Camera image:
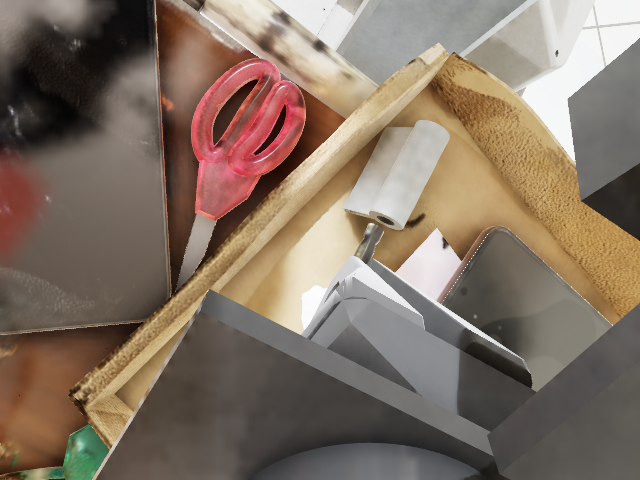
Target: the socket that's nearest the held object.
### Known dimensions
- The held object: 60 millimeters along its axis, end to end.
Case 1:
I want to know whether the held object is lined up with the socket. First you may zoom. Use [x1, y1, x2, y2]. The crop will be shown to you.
[330, 180, 430, 280]
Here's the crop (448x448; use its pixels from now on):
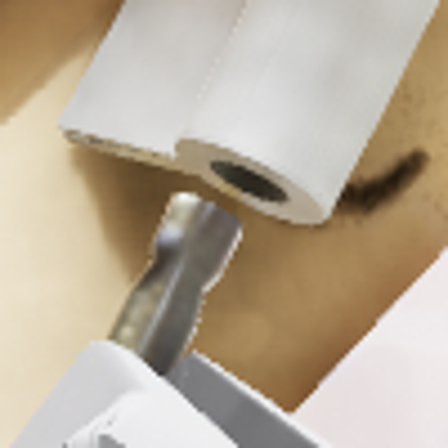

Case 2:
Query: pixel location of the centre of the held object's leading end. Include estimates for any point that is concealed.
[211, 206]

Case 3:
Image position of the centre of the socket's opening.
[249, 182]

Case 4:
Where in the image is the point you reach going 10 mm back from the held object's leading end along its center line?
[160, 308]

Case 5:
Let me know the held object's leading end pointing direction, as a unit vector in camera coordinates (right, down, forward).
[0.46, -0.87, 0.18]

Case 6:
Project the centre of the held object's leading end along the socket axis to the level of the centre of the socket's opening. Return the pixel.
[232, 166]

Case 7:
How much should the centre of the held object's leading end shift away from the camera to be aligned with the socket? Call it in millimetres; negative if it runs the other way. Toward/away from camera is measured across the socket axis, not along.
2

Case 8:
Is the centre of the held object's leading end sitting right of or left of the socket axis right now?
left

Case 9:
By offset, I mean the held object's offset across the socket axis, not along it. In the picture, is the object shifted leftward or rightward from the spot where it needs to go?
It's shifted leftward.

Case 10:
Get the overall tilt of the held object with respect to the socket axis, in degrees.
1 degree
